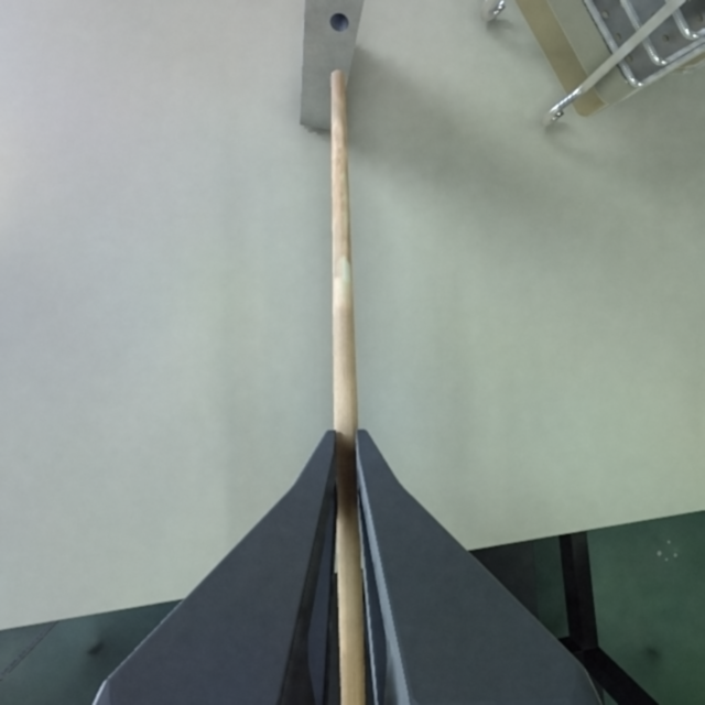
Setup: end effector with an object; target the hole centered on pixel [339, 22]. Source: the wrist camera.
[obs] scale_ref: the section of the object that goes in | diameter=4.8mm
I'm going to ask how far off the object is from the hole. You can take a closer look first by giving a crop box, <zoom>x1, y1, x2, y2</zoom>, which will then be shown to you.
<zoom>240, 0, 440, 200</zoom>
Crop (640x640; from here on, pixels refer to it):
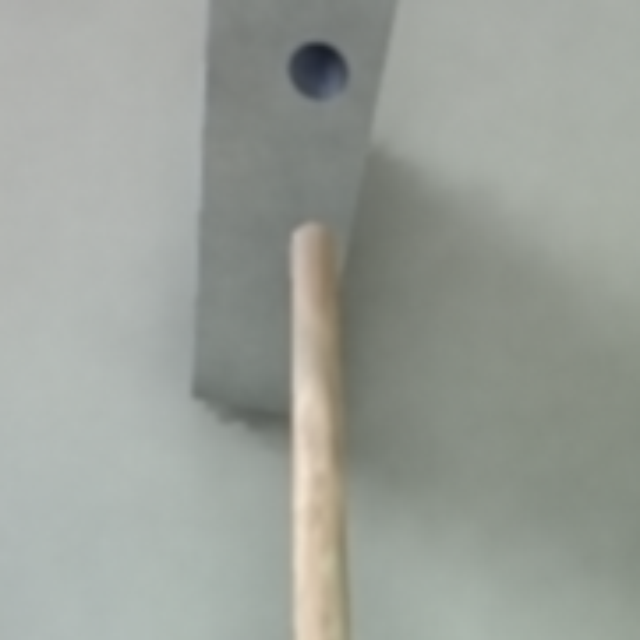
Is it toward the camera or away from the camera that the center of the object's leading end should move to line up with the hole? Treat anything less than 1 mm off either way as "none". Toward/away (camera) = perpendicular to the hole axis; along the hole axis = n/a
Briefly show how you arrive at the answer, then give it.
Leading end at [313, 238], hole at [318, 71]
Gap along the axis ≈ 8.2 mm
Pushed straight in, it lands at [317, 158]
Its miss has a component of 86.5 px away from the camera
Scale that way ≈ 9.72 px/mm
Offset = 86.5 / 9.72 = 8.9 mm
=> Toward
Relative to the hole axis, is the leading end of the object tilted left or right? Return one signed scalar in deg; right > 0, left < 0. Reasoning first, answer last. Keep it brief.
Leading end at [313, 238]
30 mm back along its center line: [321, 536]
If it were straight, that would be at [302, 533]
The difference has a component of 19.5 px right
At about 10.09 px/mm, that's 19.5 / 10.09 = 1.9 mm
Its tail end leans asin(1.9 / 30) = 4° that way, so its leading end points left
=> -4
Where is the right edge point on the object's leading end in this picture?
[335, 239]
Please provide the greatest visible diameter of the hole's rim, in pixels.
63 px
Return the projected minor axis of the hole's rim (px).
58 px
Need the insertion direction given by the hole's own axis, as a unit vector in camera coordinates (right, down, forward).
[0.04, -1.00, 0.02]
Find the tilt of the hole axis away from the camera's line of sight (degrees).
45°
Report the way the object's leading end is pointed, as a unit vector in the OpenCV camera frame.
[-0.03, -1.00, 0.00]
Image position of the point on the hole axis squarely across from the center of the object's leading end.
[314, 158]
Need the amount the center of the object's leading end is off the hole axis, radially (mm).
8.9 mm
